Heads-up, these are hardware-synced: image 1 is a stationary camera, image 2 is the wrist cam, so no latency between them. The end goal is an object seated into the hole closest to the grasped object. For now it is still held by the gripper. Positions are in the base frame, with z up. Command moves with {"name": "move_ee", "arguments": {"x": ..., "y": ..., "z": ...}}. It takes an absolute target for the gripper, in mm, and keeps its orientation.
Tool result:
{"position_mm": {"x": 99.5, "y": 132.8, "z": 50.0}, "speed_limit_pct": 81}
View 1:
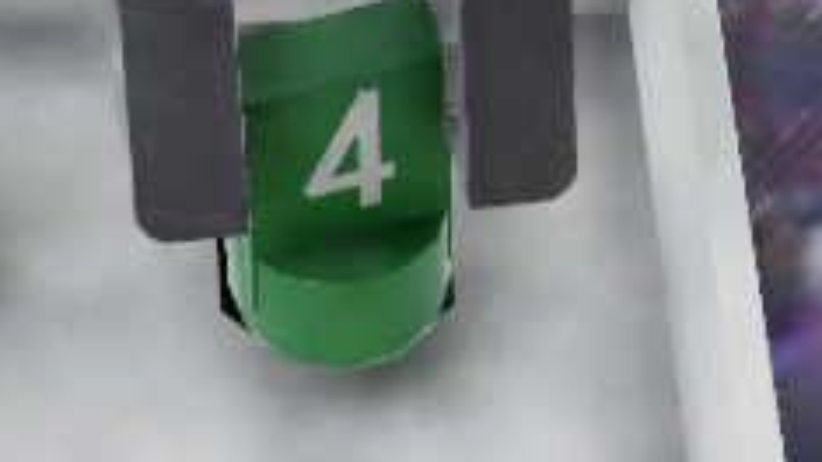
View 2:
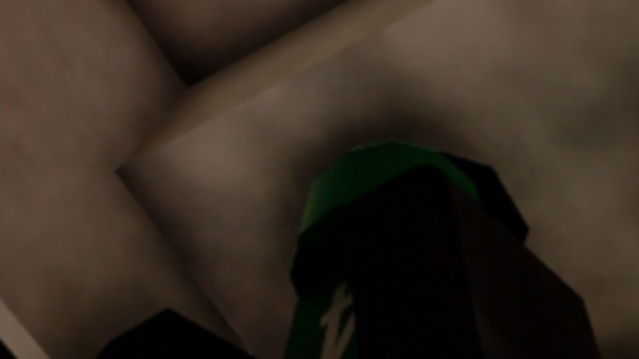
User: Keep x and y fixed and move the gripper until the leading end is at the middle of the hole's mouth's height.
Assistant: {"name": "move_ee", "arguments": {"x": 99.5, "y": 132.8, "z": 46.7}}
